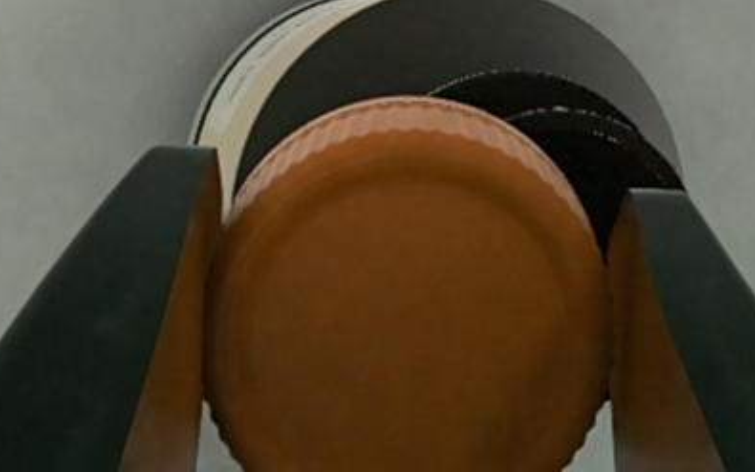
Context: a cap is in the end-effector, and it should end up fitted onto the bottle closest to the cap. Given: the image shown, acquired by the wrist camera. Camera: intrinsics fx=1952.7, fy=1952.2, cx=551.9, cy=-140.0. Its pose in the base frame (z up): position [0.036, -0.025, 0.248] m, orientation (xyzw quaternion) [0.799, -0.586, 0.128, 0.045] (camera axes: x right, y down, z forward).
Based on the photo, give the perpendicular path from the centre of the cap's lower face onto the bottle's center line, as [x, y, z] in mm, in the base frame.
[5.0, -12.5, 0.0]

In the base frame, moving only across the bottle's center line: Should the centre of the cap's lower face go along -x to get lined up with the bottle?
no

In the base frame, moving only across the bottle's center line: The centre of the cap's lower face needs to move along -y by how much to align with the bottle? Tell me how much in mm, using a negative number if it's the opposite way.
12.5

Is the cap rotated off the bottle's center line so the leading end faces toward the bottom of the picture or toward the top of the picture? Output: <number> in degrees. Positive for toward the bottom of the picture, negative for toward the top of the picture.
-4.1

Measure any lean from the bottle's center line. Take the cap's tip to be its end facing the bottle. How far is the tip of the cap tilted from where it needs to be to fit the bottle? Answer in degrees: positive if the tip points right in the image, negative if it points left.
+10.2°

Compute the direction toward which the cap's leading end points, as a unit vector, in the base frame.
[0.12, -0.15, -0.98]

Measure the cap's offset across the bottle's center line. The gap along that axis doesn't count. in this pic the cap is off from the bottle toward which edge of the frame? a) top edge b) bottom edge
b

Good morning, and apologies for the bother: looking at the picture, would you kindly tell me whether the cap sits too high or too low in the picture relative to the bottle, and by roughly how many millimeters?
Too low, by 1.1 mm
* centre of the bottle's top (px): [560, 260]
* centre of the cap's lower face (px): [406, 289]
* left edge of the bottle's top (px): [411, 265]
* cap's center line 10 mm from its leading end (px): [407, 319]
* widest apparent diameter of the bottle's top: 306 px
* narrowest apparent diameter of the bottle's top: 287 px
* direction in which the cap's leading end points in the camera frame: [-0.08, 0.01, 1.00]
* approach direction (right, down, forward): [-0.26, 0.08, 0.96]
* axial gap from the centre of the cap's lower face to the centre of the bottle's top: 5.1 mm
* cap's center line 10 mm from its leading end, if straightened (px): [432, 308]
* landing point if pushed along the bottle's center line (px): [393, 281]
